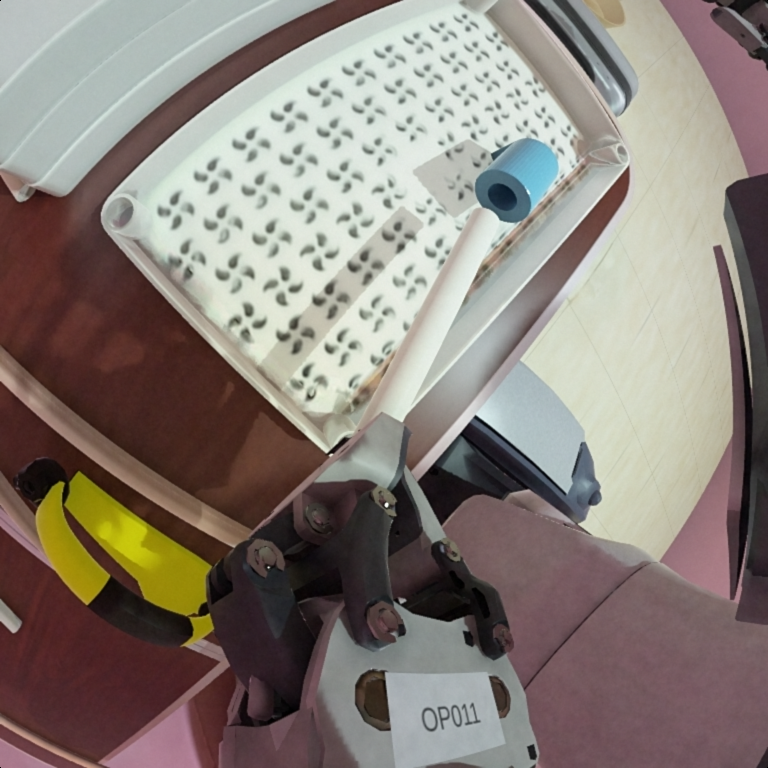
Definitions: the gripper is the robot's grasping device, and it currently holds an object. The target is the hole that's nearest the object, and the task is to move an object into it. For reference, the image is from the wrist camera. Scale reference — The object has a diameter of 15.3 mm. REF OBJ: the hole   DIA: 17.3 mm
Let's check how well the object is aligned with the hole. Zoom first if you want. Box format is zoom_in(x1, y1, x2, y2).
zoom_in(400, 120, 550, 270)
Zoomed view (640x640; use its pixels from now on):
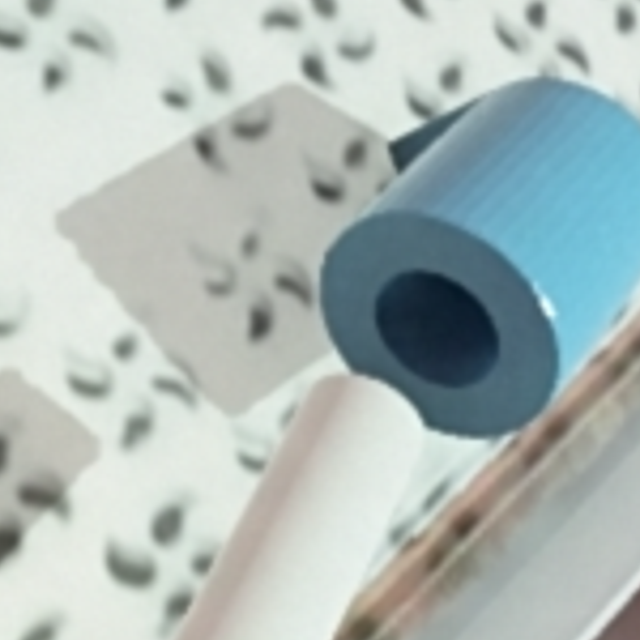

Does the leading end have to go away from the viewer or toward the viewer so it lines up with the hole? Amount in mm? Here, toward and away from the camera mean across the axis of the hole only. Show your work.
Leading end at [363, 420], hole at [436, 329]
Gap along the axis ≈ 17.9 mm
Pushed straight in, it lands at [426, 348]
Its miss has a component of 20.7 px away from the viewer
Scale that way ≈ 5.72 px/mm
Offset = 20.7 / 5.72 = 3.6 mm
Answer: toward, 3.6 mm

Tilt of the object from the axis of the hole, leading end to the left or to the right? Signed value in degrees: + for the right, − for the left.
-10

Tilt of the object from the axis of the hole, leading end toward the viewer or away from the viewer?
toward
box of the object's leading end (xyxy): [304, 373, 424, 466]
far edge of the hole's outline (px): [404, 366]
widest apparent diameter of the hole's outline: 139 px
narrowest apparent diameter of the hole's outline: 100 px
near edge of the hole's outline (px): [470, 291]
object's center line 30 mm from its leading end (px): [273, 599]
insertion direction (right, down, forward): [0.59, -0.76, 0.27]
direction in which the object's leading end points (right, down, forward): [0.46, -0.87, 0.20]
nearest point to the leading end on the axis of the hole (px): [373, 401]
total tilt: 11°
